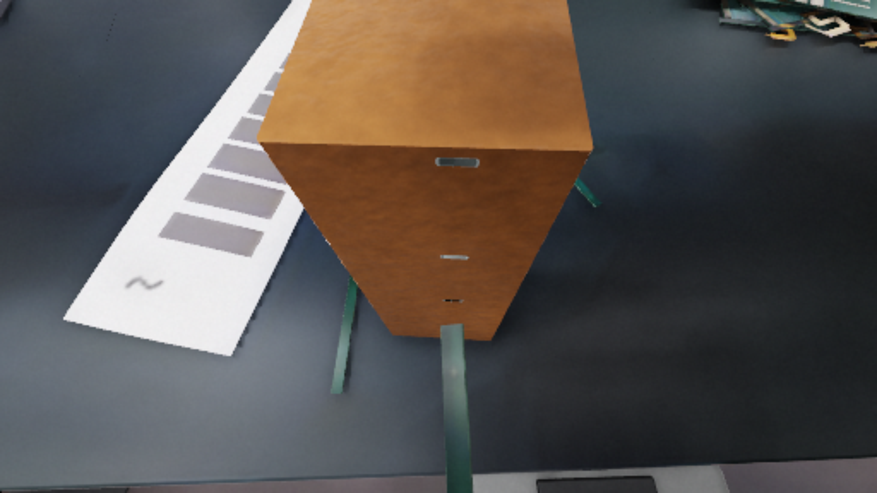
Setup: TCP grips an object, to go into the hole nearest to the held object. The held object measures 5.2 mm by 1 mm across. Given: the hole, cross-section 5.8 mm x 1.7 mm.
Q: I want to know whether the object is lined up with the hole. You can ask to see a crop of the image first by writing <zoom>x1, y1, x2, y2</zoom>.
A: <zoom>330, 190, 590, 450</zoom>
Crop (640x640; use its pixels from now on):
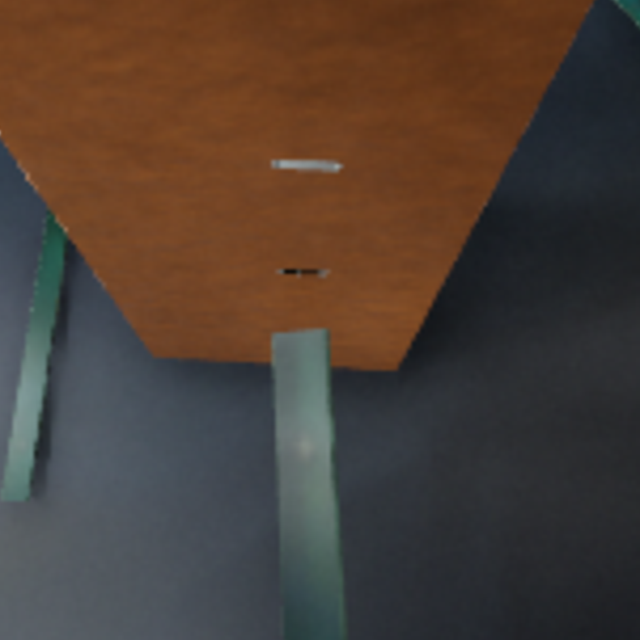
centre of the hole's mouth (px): [306, 165]

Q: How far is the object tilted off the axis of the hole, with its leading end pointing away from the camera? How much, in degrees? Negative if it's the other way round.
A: -7
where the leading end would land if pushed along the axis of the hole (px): [307, 164]
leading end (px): [300, 331]
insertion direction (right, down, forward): [0.06, -0.89, 0.45]
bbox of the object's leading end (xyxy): [272, 328, 328, 334]
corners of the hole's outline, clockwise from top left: [276, 160], [337, 163], [336, 170], [276, 167]
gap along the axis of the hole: 16 mm

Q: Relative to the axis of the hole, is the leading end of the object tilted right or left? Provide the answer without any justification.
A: left

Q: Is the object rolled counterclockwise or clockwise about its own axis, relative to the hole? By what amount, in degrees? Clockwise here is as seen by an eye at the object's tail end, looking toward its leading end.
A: Unclear from this view: probably between 5° clockwise and 29° counterclockwise. A closer look or another angle would help.
